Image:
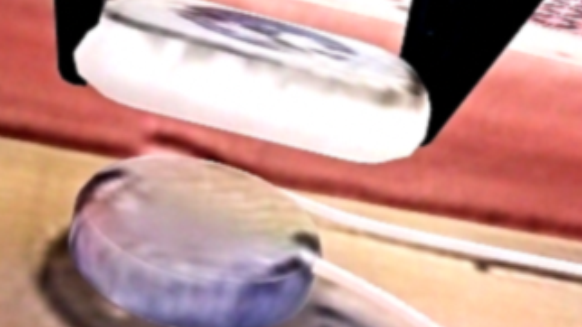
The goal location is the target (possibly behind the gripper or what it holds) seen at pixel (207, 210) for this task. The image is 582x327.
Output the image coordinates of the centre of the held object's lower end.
x=248, y=106

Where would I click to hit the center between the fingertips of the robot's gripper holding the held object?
x=250, y=100

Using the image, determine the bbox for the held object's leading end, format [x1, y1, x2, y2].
[61, 46, 412, 181]

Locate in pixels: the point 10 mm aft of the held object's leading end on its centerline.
x=266, y=36

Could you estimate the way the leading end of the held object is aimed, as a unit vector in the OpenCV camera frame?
[-0.26, 0.96, 0.14]

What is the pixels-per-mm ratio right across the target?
7.1

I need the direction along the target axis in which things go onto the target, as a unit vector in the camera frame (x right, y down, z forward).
[-0.28, 0.92, 0.27]

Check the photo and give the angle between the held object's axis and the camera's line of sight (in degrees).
77

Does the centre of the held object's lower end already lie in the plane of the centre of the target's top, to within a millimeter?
no

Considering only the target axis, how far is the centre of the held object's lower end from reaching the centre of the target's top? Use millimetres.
16.8 mm

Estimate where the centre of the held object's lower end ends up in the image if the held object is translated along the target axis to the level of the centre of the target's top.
x=219, y=213

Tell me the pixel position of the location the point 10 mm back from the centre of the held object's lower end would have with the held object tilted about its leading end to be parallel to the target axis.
x=267, y=39

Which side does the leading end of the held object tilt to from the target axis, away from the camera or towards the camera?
towards

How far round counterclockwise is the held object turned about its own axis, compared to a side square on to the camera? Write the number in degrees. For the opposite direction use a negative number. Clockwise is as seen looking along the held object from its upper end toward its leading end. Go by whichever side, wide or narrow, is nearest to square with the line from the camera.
0

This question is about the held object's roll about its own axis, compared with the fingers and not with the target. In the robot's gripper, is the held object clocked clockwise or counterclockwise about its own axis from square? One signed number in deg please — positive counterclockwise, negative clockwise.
-8
